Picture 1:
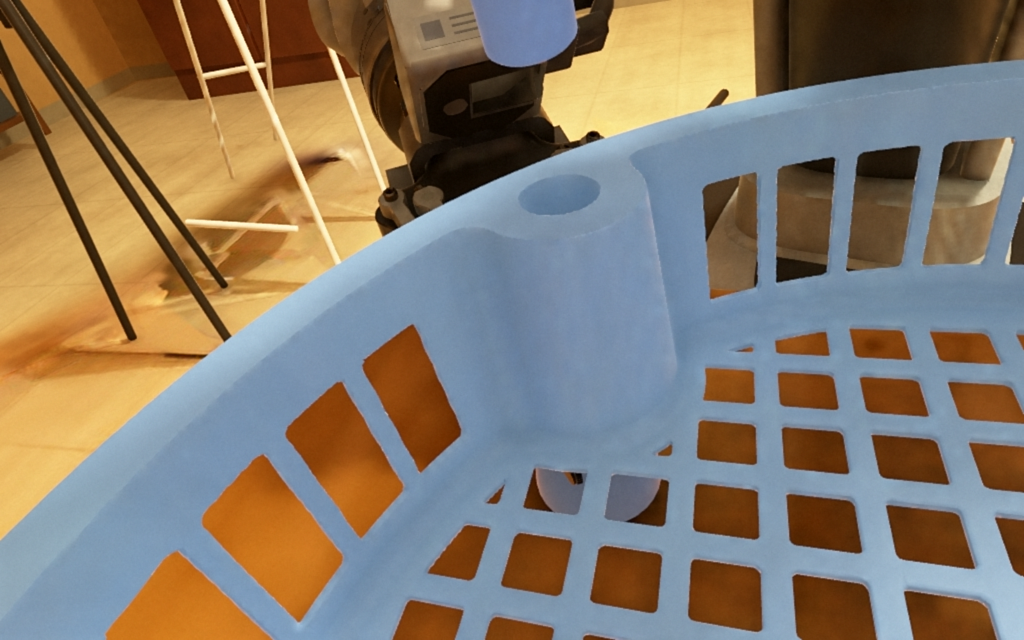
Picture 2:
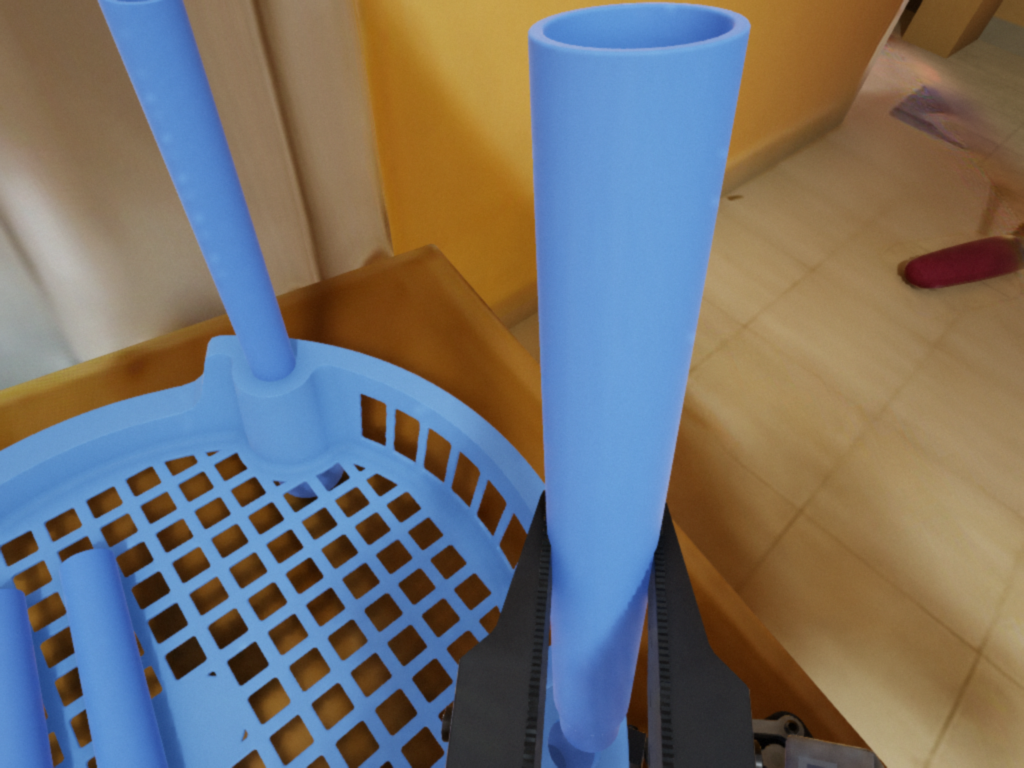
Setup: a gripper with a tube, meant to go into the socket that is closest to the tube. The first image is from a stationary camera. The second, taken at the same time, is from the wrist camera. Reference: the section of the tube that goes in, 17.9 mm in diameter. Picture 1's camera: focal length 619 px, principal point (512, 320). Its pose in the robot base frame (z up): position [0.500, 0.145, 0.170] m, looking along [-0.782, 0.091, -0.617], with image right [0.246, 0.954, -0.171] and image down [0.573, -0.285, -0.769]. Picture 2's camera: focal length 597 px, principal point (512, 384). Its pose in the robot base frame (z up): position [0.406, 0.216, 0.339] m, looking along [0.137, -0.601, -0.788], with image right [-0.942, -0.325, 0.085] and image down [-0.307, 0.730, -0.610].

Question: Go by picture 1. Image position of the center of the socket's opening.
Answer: (559, 193)
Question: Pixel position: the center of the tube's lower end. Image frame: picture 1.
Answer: (531, 42)
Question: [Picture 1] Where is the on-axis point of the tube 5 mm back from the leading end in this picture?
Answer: (526, 17)
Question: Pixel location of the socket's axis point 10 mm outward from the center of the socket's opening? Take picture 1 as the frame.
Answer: (553, 152)
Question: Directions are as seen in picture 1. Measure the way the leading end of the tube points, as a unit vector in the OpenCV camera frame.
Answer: [0.24, 0.60, 0.76]
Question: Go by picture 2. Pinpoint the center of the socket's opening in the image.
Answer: (574, 743)
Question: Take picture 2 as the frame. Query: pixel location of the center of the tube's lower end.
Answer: (589, 720)
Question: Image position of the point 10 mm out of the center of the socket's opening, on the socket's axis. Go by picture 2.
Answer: (580, 739)
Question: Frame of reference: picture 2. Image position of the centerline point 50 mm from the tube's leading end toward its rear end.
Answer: (594, 645)
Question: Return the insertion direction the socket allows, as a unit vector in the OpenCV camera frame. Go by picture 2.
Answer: [-0.08, 0.61, 0.79]
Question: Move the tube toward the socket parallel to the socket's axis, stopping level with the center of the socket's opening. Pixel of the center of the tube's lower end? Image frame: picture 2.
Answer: (571, 736)
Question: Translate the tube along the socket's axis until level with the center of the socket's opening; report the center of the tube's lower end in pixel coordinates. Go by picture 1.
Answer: (554, 199)
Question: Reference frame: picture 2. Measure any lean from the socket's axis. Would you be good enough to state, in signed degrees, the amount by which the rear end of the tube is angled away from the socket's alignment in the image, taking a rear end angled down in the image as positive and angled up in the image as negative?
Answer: -10°
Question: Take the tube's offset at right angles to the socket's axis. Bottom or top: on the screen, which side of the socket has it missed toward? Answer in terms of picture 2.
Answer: top
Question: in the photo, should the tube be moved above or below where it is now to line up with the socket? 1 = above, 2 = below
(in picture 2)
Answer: 2
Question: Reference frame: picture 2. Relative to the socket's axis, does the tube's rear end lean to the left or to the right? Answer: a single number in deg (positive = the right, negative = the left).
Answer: -8
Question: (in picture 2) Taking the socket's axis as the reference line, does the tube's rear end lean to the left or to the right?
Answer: Left
